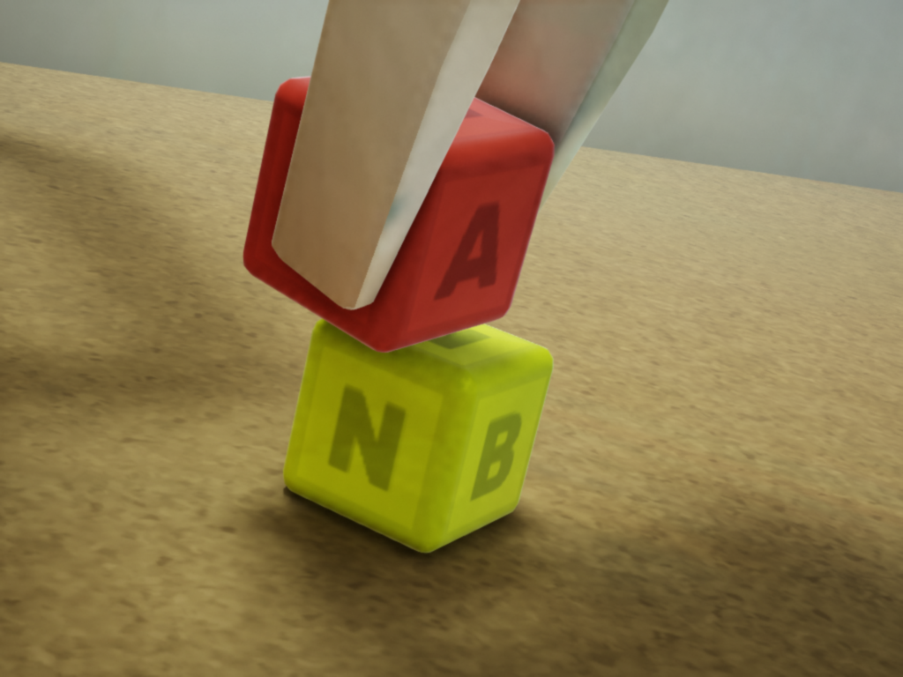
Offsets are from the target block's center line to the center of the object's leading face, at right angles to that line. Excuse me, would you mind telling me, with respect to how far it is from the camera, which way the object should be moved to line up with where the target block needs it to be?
Farther from the camera
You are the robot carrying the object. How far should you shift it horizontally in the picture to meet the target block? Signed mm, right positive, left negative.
+12.3 mm
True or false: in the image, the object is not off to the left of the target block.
False
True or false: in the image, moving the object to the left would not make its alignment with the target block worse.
False
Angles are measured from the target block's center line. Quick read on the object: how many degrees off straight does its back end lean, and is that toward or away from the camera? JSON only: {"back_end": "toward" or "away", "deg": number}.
{"back_end": "toward", "deg": 8}
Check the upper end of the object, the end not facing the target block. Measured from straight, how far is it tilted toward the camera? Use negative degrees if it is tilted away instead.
8°
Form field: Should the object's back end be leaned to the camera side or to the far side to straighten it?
The back end should be leaned 8° to the far side.
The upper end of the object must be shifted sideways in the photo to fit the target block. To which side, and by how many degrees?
Left, 2°
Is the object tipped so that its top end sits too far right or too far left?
right
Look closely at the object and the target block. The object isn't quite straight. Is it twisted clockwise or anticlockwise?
clockwise
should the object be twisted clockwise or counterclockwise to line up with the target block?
counterclockwise
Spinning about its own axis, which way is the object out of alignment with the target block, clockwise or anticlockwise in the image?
It's out clockwise.
